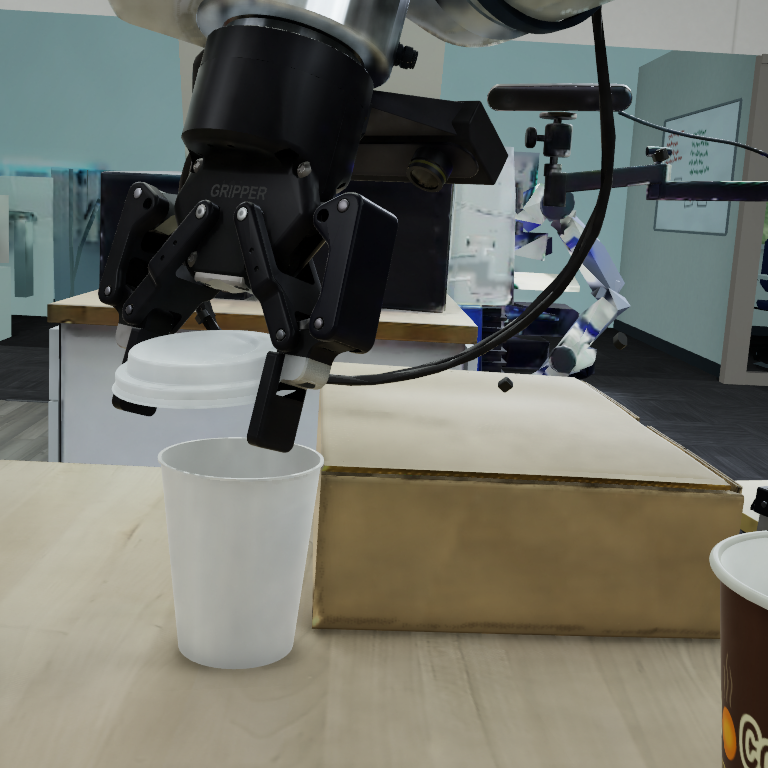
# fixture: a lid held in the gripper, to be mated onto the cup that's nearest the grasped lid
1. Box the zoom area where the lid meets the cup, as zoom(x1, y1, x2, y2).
zoom(0, 220, 460, 680)
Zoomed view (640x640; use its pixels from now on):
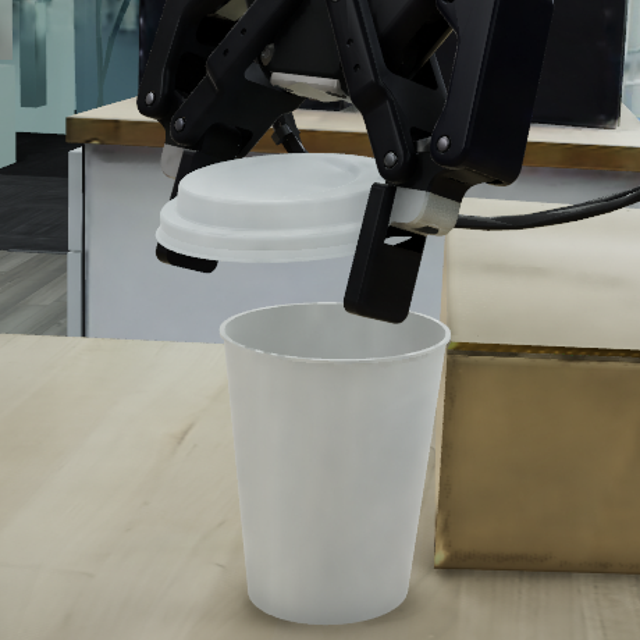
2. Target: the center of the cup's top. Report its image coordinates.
(336, 329)
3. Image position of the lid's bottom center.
(293, 224)
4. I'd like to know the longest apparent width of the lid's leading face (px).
272 px
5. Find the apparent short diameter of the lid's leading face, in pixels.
69 px
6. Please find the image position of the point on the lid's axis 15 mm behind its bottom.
(290, 177)
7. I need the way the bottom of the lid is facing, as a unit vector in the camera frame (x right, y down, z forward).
[0.01, 0.96, 0.26]
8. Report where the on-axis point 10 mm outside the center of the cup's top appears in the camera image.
(337, 299)
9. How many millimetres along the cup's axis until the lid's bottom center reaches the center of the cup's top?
39.4 mm
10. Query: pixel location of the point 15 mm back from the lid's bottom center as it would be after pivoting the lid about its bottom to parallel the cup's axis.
(294, 176)
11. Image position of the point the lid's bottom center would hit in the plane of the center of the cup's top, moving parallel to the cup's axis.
(290, 347)
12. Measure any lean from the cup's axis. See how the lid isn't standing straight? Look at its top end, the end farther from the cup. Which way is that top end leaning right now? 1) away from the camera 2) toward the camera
2
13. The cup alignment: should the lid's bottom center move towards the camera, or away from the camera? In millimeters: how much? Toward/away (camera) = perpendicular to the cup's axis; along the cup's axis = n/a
away, 23.8 mm
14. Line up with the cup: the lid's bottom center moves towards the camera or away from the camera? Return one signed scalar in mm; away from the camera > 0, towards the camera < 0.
+23.8
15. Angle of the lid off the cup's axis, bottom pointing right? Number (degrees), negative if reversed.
+5
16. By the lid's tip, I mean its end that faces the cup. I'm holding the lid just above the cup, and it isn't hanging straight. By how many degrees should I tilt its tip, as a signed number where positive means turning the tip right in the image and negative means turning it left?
-5°
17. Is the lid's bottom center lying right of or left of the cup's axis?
left
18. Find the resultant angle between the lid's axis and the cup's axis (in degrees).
7°
